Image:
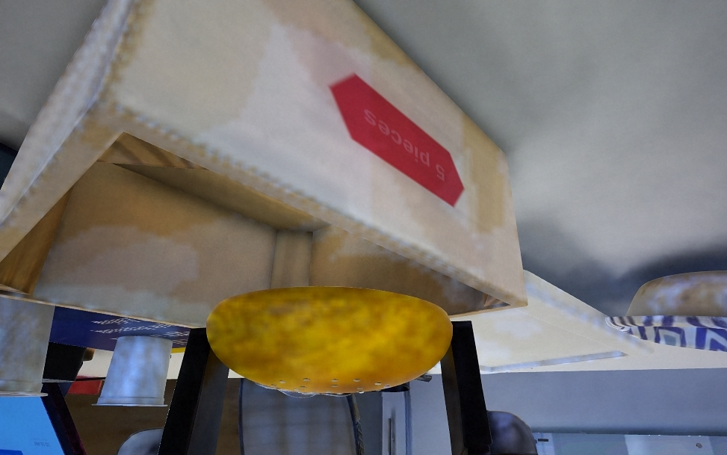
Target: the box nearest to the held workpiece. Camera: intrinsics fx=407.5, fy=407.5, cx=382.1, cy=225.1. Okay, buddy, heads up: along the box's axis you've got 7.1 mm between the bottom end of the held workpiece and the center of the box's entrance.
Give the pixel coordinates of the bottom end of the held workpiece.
x=334, y=318

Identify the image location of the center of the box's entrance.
x=253, y=296

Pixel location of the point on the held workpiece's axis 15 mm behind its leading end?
x=331, y=367

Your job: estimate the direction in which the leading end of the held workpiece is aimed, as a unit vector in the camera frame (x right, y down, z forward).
[0.00, -0.90, 0.44]

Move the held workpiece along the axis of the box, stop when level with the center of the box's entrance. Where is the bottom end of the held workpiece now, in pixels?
x=335, y=296

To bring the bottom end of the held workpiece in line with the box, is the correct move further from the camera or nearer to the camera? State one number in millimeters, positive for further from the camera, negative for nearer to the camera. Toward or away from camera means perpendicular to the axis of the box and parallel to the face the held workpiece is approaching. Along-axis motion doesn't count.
8

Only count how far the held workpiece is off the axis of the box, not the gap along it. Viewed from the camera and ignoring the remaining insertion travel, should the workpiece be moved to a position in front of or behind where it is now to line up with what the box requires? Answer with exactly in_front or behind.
behind

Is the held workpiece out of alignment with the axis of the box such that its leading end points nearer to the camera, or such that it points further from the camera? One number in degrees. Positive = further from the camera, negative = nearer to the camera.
1
